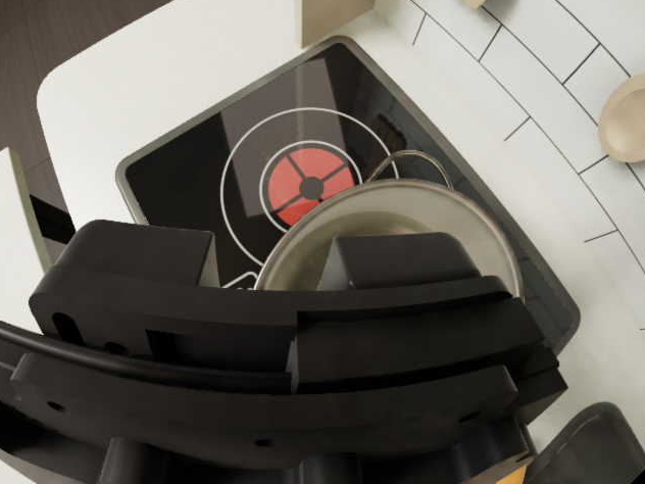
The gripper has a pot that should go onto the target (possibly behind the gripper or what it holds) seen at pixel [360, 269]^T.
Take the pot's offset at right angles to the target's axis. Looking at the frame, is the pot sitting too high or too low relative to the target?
Too low
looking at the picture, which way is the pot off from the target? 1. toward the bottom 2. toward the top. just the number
1
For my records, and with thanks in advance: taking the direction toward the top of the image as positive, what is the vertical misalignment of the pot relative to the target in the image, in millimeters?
-25.0 mm
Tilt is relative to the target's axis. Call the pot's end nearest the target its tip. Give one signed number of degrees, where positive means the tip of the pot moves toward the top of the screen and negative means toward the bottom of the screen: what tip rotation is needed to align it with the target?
-3.0
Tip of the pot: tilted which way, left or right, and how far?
4.8° to the left
